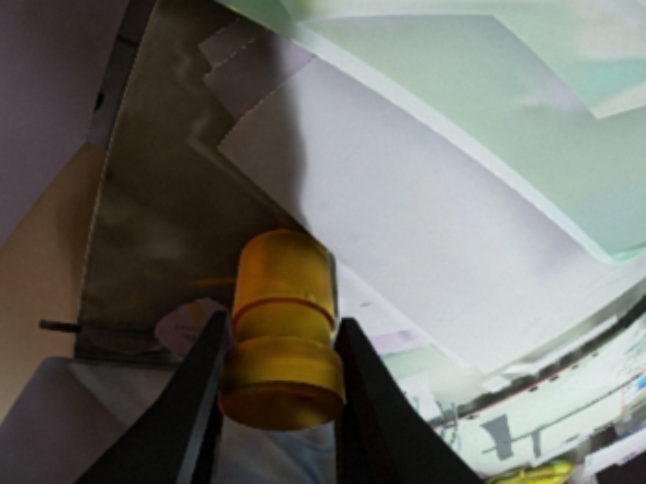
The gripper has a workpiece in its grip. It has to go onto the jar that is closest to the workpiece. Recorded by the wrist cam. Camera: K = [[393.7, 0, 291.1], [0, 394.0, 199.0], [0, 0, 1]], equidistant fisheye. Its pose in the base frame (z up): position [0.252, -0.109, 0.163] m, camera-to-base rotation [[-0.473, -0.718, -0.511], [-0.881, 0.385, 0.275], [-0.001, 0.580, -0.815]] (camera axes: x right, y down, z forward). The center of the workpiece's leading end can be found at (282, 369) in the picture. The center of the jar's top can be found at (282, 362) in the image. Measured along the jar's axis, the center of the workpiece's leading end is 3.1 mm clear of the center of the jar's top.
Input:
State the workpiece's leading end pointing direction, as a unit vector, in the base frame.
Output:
[0.00, 0.00, -1.00]
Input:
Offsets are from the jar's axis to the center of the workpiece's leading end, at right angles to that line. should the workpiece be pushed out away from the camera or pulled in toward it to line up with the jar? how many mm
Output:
pushed out away from the camera, 2.2 mm
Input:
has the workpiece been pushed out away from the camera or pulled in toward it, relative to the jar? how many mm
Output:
pulled in toward the camera, 2.2 mm
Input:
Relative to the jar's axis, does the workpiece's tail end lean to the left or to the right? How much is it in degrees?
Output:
0°
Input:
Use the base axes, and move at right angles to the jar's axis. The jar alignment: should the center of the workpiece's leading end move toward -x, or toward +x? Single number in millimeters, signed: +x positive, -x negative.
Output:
-1.9
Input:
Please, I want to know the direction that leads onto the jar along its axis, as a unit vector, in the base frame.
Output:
[0.00, 0.00, -1.00]
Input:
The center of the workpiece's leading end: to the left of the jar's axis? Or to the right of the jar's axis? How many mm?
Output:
Left, 0.1 mm
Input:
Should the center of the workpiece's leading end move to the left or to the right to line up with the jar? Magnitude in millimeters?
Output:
Right, 0.1 mm
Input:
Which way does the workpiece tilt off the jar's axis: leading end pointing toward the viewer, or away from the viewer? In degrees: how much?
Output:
0°
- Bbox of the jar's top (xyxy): [233, 335, 332, 385]
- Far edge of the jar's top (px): (282, 385)
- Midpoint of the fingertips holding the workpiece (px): (283, 329)
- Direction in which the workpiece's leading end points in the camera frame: [0.00, -0.58, 0.82]
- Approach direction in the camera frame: [0.00, -0.58, 0.81]
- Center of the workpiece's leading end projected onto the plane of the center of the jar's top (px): (282, 358)
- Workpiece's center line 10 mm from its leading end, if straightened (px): (281, 406)
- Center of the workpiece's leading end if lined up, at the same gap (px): (282, 373)
